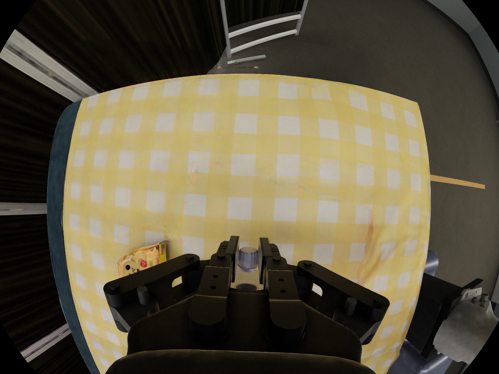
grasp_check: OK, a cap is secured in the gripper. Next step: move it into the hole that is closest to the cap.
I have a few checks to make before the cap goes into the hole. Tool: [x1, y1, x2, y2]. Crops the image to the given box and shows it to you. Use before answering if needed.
[200, 220, 300, 320]
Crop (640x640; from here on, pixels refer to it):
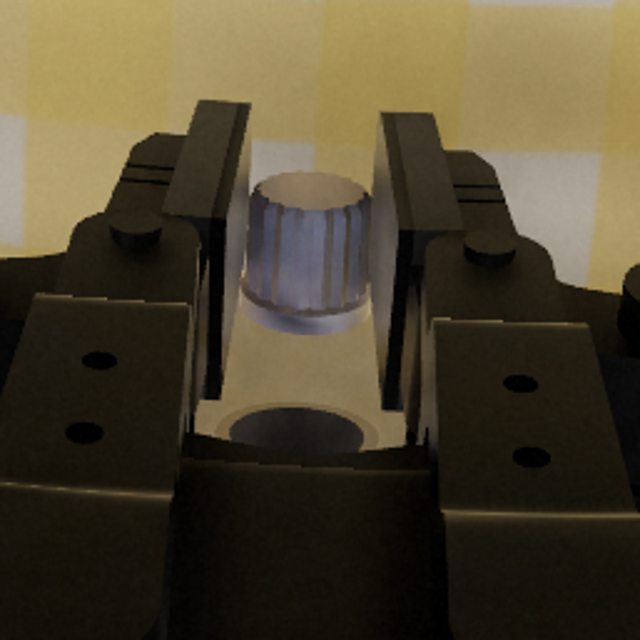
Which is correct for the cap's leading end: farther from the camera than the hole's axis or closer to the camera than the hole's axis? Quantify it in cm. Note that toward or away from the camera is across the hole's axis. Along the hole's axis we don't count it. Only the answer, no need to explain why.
closer, 0.04 cm
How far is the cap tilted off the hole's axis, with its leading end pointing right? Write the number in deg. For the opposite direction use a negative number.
0
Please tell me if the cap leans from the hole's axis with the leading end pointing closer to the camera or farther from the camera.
farther
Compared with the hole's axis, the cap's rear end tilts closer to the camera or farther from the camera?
closer
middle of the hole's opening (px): [296, 434]
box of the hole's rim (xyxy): [229, 407, 364, 465]
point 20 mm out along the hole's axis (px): [303, 299]
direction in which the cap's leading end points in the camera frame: [-0.05, 1.00, 0.05]
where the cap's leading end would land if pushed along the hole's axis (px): [299, 436]
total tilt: 6°
